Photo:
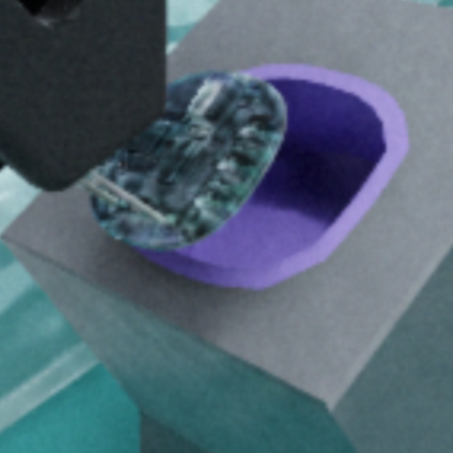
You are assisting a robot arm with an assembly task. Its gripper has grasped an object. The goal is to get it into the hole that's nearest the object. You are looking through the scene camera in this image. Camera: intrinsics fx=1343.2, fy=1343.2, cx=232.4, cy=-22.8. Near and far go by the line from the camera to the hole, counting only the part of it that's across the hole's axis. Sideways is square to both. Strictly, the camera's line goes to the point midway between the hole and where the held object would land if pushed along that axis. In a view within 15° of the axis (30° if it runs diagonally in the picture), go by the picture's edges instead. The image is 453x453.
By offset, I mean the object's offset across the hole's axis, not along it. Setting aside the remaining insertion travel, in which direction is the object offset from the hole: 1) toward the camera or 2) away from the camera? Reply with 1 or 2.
1
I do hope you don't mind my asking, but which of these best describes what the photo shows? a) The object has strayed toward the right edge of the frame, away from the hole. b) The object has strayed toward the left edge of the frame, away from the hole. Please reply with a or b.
b
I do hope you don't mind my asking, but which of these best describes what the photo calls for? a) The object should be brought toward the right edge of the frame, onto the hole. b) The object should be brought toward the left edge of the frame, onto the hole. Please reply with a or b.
a
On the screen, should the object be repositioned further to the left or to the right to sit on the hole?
It should be repositioned further to the right.
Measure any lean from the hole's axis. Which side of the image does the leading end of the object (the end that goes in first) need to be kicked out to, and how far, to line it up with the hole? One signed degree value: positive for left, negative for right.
10°
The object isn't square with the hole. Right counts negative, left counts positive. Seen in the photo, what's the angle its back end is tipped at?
10°
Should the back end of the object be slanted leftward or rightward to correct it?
It should be slanted rightward.
